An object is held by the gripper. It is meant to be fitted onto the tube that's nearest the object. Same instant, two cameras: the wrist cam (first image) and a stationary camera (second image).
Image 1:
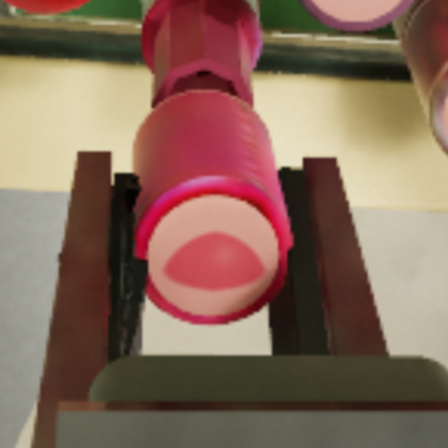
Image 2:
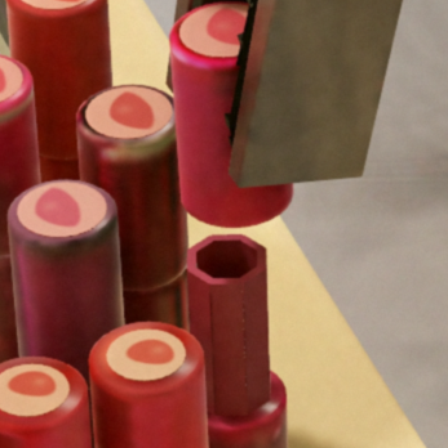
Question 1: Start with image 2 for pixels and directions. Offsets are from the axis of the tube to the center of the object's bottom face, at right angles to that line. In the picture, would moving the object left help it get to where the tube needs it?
Yes

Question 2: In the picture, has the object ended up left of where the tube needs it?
No
